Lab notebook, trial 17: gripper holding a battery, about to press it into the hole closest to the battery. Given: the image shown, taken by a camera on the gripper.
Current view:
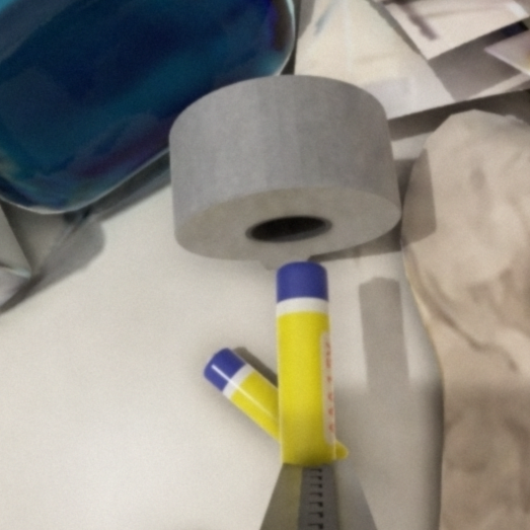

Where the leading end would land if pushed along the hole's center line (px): [296, 221]
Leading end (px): [301, 263]
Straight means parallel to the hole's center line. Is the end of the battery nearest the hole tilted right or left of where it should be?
right
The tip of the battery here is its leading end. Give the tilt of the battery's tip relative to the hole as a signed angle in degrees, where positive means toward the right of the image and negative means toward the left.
+4°
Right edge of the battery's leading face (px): [325, 262]
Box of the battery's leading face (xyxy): [278, 254, 324, 271]
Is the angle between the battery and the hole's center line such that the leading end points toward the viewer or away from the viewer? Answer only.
Away
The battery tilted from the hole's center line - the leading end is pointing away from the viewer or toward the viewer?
Away
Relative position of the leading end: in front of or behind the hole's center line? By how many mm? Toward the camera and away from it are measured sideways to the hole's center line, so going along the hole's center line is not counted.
5.3 mm in front
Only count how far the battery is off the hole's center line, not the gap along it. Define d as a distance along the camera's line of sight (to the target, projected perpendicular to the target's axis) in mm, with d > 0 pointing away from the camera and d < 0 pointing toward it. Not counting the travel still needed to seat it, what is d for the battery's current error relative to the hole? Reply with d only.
-5.3
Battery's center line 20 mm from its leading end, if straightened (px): [312, 362]
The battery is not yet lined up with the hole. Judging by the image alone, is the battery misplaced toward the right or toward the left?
Toward the right
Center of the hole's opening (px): [288, 230]
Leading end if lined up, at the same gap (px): [293, 270]
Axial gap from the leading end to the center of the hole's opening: 9.0 mm
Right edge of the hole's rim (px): [327, 226]
